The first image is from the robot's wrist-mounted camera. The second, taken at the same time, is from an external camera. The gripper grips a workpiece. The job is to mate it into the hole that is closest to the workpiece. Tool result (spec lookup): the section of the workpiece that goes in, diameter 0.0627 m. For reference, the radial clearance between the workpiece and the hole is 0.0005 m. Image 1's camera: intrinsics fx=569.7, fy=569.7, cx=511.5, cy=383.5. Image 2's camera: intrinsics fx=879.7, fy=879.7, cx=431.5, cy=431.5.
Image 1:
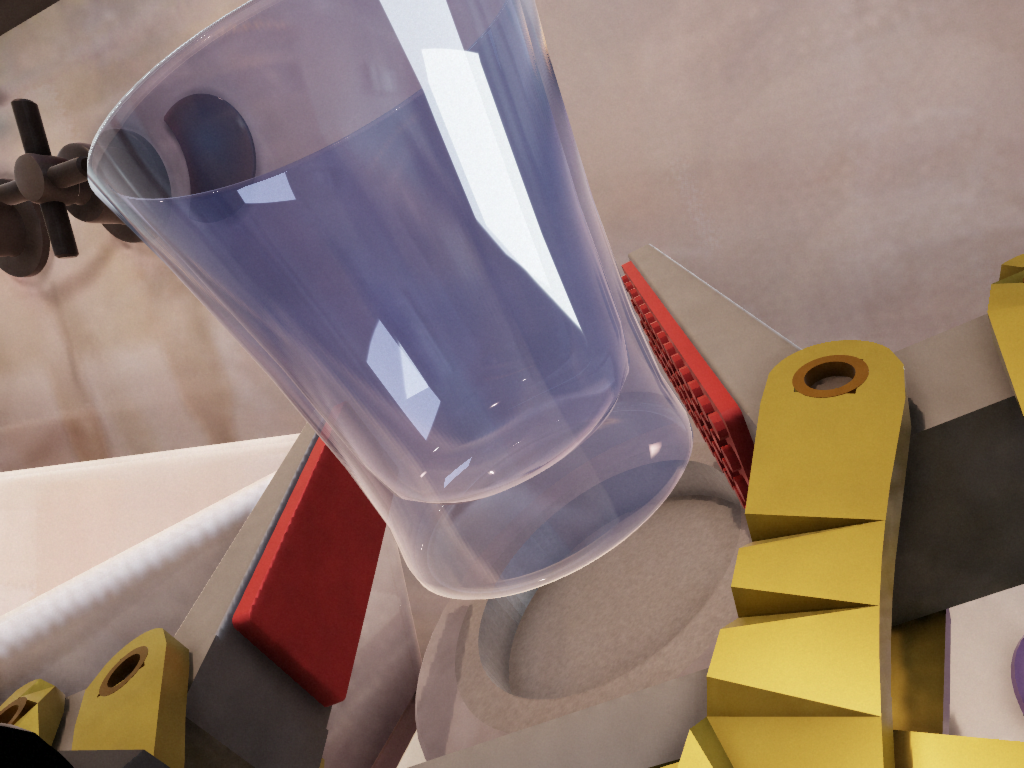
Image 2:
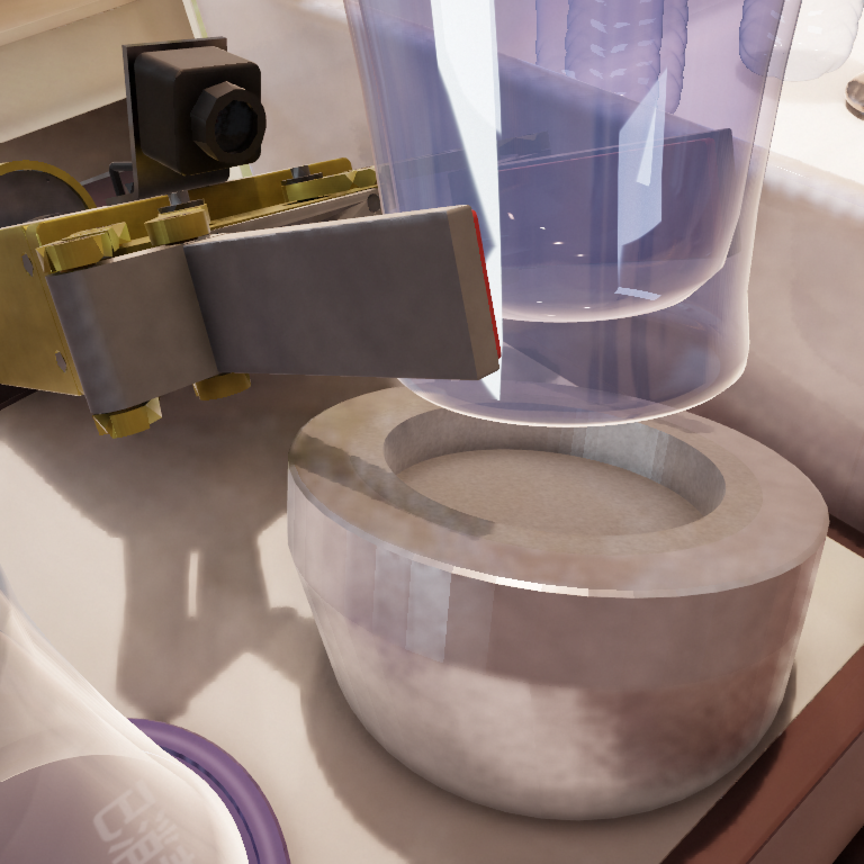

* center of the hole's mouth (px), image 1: x=598, y=560
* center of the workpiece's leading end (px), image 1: x=548, y=489
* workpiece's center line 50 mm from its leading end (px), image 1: x=425, y=272
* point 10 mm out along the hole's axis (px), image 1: x=571, y=526
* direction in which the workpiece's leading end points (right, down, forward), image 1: [0.47, 0.84, 0.27]
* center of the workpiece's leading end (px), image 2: x=564, y=358
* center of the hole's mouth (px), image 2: x=551, y=457
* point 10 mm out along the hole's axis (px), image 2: x=557, y=407
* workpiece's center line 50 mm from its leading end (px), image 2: x=565, y=59
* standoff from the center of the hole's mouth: 19.6 mm
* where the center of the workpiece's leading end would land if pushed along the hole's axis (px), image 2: x=551, y=458
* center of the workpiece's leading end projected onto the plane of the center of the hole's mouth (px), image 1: x=601, y=557
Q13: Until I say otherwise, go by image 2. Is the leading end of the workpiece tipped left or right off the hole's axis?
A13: right
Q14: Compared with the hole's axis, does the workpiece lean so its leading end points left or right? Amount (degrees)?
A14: right, 6°
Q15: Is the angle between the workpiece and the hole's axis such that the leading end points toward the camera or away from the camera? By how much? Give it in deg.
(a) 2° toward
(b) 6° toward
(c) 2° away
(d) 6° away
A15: d
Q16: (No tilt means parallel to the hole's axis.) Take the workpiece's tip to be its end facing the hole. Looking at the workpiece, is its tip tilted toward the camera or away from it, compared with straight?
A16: away
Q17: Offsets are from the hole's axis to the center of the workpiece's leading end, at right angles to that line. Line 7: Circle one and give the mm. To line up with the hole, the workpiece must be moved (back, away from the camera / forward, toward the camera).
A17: Back, away from the camera, 0.9 mm
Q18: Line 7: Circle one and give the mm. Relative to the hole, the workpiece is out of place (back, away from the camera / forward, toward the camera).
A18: Forward, toward the camera, 0.9 mm
